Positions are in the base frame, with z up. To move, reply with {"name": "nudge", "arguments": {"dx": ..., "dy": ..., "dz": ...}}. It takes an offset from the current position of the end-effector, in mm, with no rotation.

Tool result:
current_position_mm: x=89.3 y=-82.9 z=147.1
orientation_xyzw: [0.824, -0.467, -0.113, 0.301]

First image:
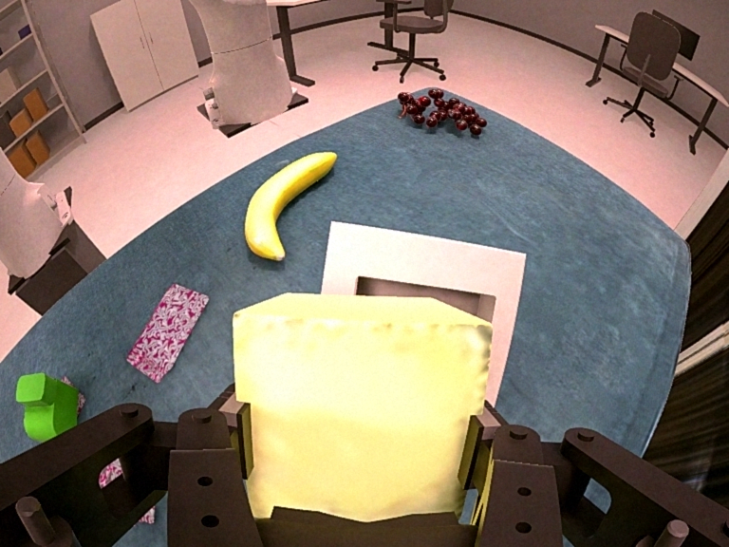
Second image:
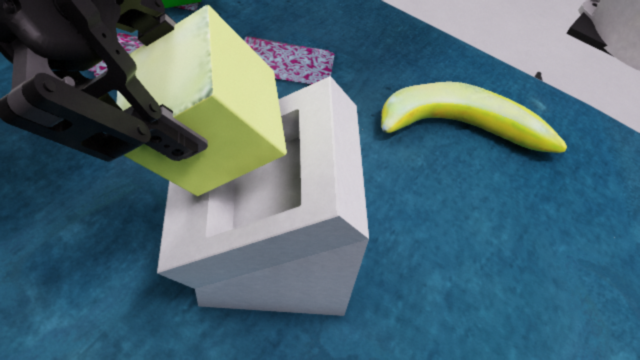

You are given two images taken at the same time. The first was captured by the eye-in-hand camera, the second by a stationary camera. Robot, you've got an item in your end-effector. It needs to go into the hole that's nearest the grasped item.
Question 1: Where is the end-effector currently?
x=89.3 y=-82.9 z=147.1
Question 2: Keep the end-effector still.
{"name": "nudge", "arguments": {"dx": 0.0, "dy": 0.0, "dz": 0.0}}
